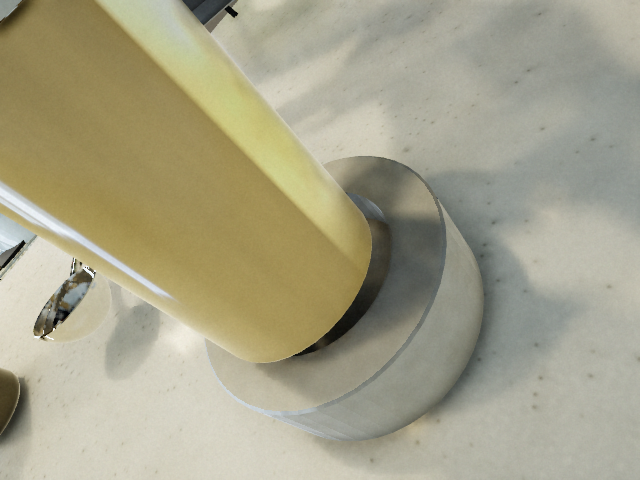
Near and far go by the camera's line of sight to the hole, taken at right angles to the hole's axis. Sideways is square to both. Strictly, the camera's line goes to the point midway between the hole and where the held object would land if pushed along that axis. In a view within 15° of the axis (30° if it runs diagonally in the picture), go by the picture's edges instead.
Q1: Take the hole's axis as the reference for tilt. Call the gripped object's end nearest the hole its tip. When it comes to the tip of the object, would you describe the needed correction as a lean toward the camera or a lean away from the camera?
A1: Away
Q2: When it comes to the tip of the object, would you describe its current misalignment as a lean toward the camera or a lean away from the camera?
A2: Toward
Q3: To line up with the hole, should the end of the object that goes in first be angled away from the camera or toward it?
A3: away
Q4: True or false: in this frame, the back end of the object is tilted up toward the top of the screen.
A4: True
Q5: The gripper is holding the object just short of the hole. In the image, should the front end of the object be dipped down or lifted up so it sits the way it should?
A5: up
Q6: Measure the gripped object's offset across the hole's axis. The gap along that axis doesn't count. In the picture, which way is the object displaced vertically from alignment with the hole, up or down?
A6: Down
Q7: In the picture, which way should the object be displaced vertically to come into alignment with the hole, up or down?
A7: Up
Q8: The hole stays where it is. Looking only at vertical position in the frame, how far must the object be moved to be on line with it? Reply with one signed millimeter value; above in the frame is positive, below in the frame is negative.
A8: +5.1 mm
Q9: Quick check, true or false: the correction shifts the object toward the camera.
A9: False
